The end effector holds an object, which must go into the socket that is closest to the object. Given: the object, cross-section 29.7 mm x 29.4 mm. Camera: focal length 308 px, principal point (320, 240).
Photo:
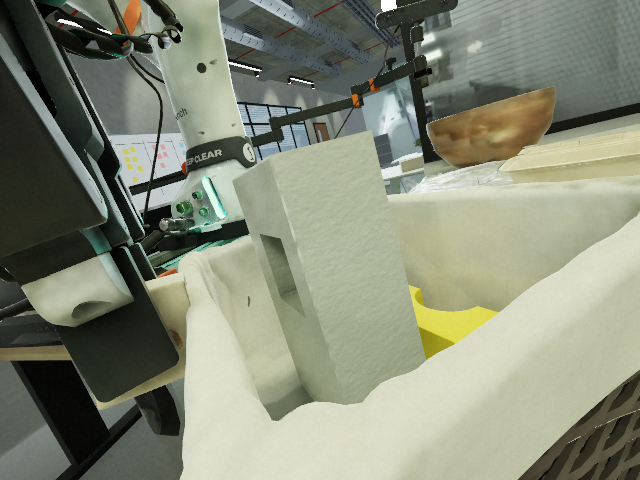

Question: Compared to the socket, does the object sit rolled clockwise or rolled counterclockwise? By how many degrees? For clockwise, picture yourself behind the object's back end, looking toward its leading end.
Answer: counterclockwise, 4.1 degrees
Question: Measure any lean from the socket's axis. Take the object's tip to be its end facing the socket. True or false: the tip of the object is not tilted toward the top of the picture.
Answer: True
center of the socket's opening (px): (280, 272)
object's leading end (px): (194, 314)
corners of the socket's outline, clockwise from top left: (259, 233), (280, 238), (306, 318), (280, 298)
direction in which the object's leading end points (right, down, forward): [0.88, -0.25, 0.40]
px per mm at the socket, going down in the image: 2.5
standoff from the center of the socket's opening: 35 mm
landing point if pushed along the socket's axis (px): (283, 277)
